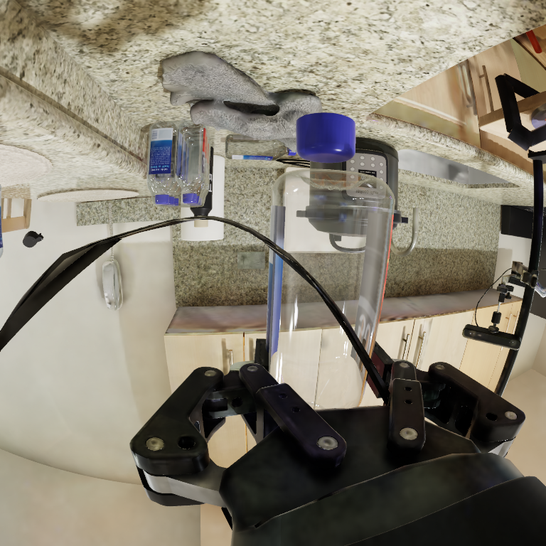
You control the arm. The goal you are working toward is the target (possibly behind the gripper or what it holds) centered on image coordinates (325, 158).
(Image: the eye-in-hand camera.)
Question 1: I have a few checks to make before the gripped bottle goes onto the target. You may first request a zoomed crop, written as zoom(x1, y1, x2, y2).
zoom(210, 80, 490, 360)
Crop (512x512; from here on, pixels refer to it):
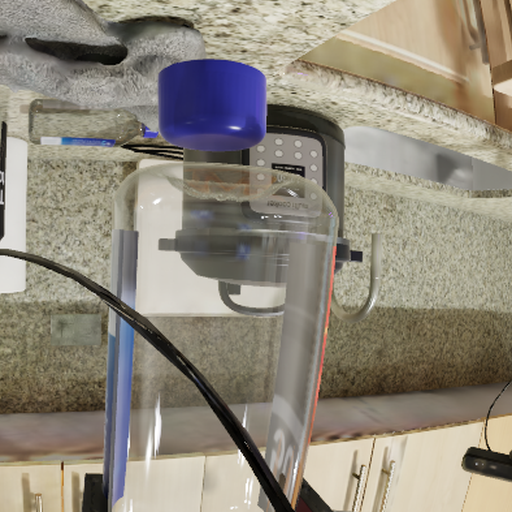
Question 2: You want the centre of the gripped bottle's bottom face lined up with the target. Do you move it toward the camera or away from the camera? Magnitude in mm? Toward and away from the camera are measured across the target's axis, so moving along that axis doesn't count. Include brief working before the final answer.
Leading end at (223, 174), target at (212, 143)
Gap along the axis ≈ 8.3 mm
Pushed straight on, it lands at (224, 147)
Its miss has a component of 3.4 px away from the camera
Scale that way ≈ 0.75 px/mm
Offset = 3.4 / 0.75 = 4.5 mm
Answer: Toward, 4.5 mm
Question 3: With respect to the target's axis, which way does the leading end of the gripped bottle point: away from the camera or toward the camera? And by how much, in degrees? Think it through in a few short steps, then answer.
Leading end at (223, 174)
50 mm back along its center line: (213, 343)
If it were straight, that would be at (217, 344)
The difference has a component of 1.0 px away from the camera
At about 0.59 px/mm, that's 1.0 / 0.59 = 1.7 mm
Its back end leans asin(1.7 / 50) = 2° that way, so its leading end points toward the camera
Answer: Toward, 2°
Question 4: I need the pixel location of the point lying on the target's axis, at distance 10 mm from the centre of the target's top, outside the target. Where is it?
(212, 177)
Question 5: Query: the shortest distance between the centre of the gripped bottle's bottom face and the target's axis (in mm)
5.6 mm
